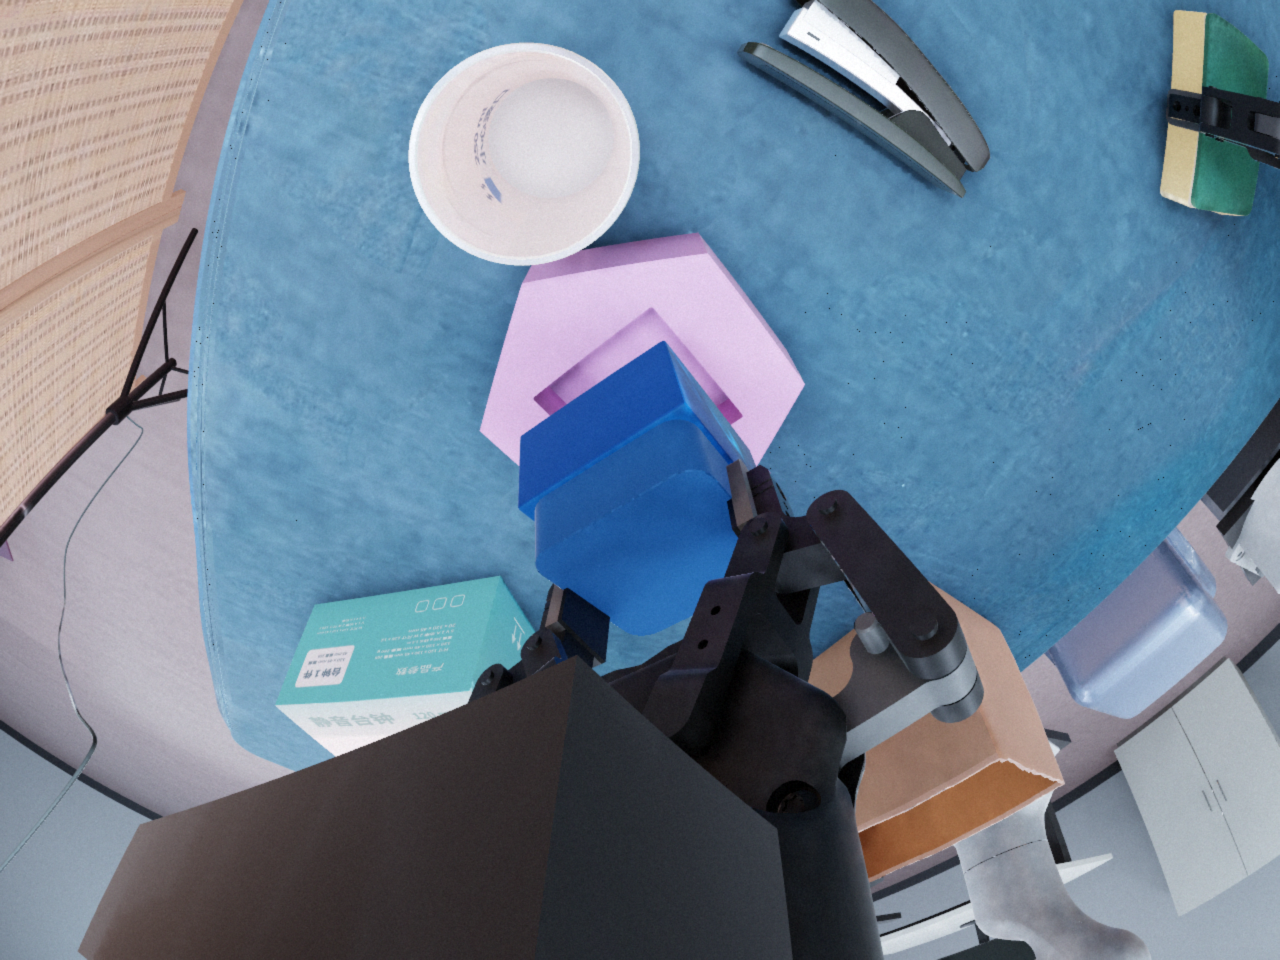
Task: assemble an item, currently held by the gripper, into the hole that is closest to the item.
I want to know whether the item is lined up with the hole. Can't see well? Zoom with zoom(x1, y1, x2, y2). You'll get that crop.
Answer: zoom(390, 60, 910, 580)
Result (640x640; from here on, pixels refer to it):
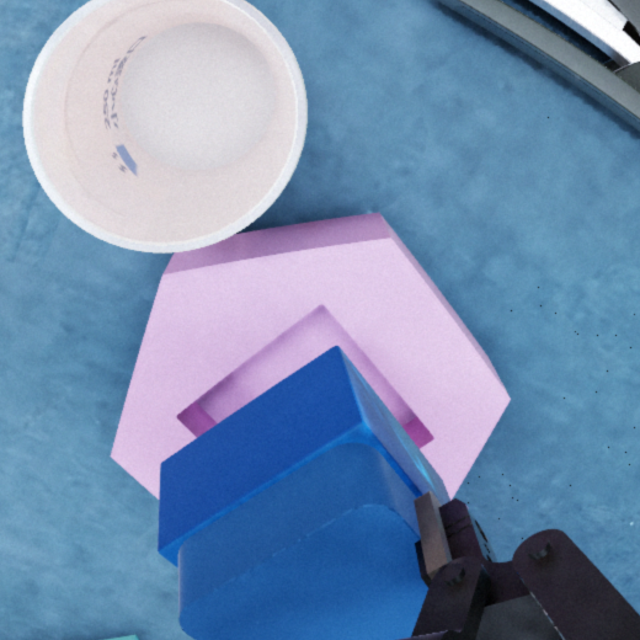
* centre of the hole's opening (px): (306, 426)
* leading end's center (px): (307, 472)
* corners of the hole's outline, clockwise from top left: (175, 416), (322, 303), (435, 438), (294, 530)
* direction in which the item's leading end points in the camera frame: [-0.13, -0.67, 0.73]
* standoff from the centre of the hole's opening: 49.8 mm
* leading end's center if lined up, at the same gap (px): (309, 504)
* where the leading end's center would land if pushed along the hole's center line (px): (305, 398)
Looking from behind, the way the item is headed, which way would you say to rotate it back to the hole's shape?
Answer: Counterclockwise.
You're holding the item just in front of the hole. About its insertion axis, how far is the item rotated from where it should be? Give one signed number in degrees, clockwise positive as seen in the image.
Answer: +4°
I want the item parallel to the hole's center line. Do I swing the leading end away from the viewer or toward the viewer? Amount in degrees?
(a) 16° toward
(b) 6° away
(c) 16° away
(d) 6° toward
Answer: b
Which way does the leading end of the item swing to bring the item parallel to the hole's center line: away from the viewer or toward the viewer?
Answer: away
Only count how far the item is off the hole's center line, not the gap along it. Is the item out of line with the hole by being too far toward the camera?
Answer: Yes
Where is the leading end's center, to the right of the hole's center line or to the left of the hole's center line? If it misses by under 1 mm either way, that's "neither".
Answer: neither
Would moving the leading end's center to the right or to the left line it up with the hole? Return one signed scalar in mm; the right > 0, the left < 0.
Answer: 0.3
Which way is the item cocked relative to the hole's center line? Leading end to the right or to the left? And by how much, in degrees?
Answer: 6° left
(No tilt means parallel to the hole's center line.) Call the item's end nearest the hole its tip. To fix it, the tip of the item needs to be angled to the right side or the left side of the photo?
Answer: It needs to be angled to the right side.
